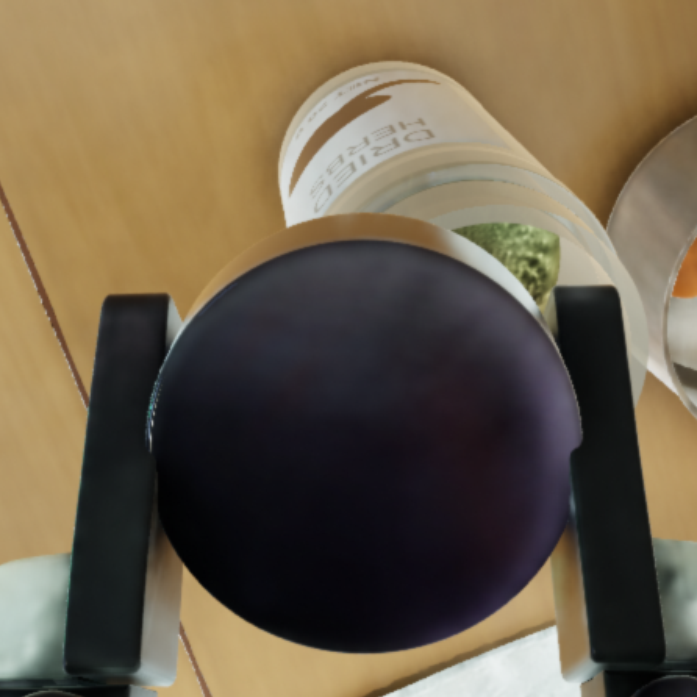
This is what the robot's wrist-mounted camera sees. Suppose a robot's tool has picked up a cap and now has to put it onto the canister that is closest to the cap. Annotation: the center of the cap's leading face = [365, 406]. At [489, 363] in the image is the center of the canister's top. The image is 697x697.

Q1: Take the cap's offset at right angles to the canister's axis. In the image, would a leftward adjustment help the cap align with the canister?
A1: No
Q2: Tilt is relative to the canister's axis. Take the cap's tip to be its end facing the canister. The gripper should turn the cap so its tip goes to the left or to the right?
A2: So the tip goes to the left.
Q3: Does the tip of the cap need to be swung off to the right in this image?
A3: No.
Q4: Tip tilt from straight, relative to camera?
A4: 7° away from the camera.
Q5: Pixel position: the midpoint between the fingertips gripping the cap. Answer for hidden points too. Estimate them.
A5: [363, 306]
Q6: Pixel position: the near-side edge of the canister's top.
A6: [436, 215]
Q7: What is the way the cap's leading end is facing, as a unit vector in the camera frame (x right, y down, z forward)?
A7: [0.00, -0.15, 0.99]
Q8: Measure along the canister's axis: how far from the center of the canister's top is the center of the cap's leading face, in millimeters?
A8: 5 mm
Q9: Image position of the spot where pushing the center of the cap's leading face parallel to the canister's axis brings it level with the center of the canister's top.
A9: [359, 384]
